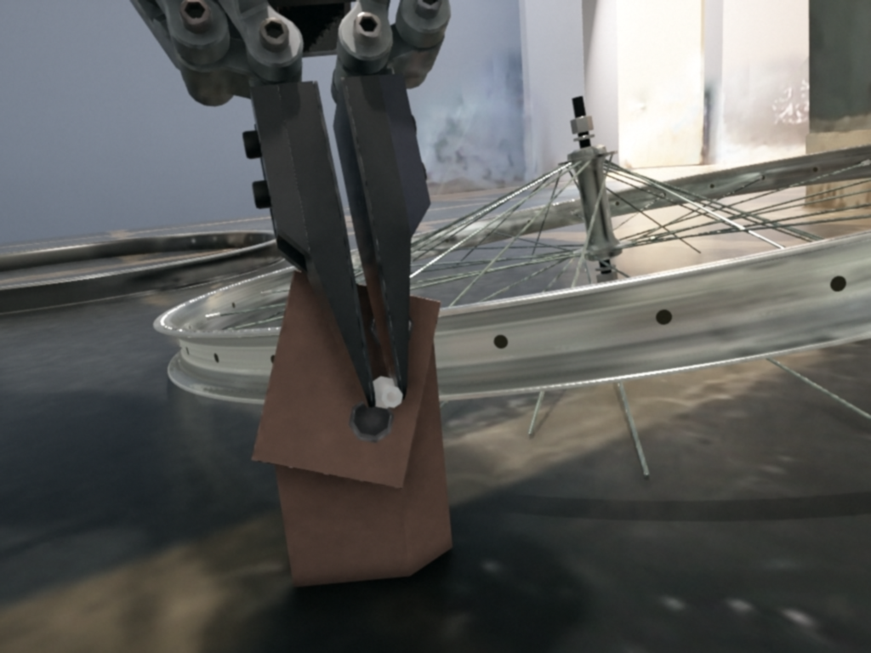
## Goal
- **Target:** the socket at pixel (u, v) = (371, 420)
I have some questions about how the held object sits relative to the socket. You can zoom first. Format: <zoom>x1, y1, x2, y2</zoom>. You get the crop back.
<zoom>300, 270, 490, 460</zoom>
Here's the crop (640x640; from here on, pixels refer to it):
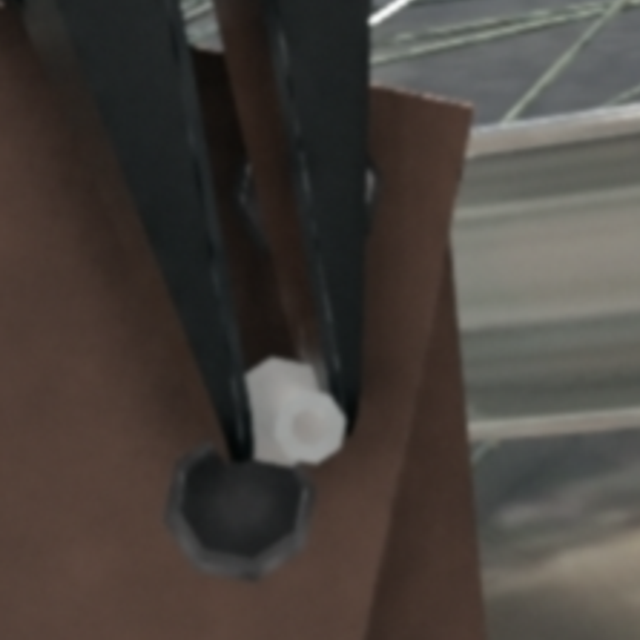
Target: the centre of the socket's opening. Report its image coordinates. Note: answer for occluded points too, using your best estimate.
(240, 505)
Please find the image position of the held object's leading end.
(277, 409)
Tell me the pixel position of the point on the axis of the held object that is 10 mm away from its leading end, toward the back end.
(303, 423)
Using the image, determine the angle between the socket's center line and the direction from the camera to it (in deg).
6 degrees
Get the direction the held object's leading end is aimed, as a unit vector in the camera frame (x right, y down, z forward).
[-0.22, 0.03, 0.98]
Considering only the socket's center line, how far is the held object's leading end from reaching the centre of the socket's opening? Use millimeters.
Can't tell exactly when looking along the axis: about 14 to 30 mm. A side view would help.
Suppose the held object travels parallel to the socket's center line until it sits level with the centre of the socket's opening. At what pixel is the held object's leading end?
(273, 391)
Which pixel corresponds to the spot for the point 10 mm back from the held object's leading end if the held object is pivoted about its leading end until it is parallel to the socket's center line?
(279, 420)
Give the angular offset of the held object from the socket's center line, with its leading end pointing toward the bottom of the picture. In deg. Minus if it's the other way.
-1
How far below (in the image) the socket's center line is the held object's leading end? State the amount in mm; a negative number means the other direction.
-8
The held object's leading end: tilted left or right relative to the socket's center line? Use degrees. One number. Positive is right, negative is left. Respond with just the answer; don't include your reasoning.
-7
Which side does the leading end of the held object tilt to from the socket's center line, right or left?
left
